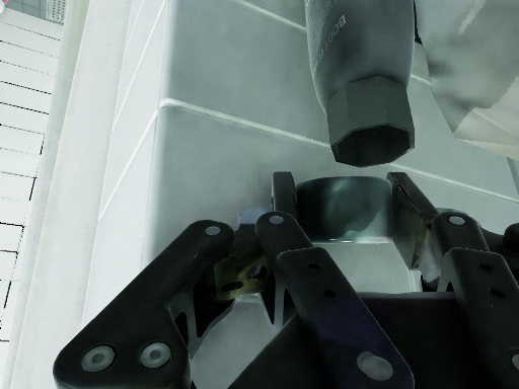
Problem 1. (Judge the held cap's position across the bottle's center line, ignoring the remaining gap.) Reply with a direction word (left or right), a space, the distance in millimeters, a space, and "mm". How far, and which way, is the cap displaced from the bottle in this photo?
left 12.9 mm
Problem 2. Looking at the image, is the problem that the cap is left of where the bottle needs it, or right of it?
It's left of it.
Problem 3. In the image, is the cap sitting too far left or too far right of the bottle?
Left
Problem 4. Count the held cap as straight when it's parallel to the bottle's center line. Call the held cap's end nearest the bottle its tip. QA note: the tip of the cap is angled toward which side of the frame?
Right
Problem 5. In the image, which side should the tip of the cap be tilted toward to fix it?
Left
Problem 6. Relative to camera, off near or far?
Far
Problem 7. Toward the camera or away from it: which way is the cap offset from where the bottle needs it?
Away
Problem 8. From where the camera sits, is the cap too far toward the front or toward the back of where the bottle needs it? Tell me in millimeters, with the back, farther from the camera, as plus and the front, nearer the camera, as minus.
+6.6 mm
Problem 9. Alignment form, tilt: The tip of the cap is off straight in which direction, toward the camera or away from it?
The tip is off straight by 18° toward the camera.
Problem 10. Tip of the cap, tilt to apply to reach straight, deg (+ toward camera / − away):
-18°
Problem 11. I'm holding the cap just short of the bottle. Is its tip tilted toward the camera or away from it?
Toward the camera.
